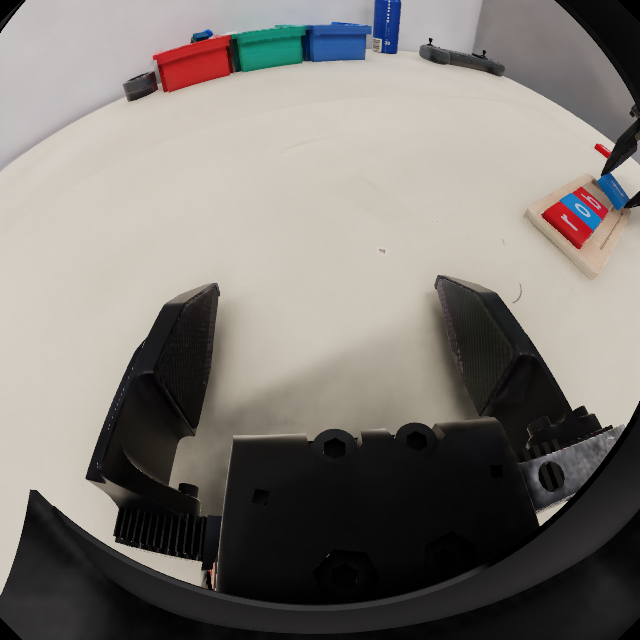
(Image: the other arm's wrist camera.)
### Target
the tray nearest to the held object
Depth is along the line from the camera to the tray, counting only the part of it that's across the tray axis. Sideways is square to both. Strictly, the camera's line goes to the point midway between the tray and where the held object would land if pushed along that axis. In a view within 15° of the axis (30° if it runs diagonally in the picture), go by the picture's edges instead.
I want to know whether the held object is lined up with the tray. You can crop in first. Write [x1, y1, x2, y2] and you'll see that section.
[530, 140, 640, 250]
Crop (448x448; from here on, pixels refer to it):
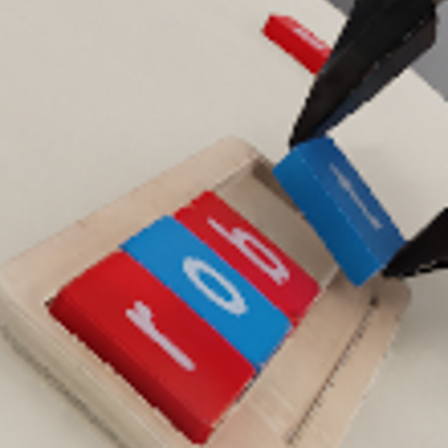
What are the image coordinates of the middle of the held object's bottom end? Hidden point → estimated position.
x=330, y=219
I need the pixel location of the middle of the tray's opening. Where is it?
x=283, y=222
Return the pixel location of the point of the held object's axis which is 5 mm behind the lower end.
x=343, y=207
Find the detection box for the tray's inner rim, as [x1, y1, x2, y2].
[194, 156, 357, 304]
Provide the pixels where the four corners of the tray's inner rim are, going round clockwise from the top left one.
x=194, y=200, x=257, y=156, x=357, y=243, x=313, y=304
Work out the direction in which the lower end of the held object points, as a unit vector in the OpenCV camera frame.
[-0.06, 0.31, 0.95]
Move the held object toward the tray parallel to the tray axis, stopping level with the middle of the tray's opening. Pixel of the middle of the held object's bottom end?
x=314, y=244
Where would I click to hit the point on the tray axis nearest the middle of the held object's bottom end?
x=298, y=196
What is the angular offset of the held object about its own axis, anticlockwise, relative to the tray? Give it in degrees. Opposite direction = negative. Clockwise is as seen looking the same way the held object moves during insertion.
-5
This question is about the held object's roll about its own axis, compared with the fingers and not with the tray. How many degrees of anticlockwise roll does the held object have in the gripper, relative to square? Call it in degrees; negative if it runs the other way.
4
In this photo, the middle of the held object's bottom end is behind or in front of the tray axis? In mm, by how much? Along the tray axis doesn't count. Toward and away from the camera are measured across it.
Hard to tell from this view: probably between 5.0 mm in front and 11.0 mm behind. I'd look again from closer, or from another side.
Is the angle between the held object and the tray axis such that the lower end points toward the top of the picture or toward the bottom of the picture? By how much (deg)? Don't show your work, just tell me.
Up, 13°
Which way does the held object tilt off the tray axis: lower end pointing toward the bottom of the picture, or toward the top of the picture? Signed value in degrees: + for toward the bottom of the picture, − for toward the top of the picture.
-13
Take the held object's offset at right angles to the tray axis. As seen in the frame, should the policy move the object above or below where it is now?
Above
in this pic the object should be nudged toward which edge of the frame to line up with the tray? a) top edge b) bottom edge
a
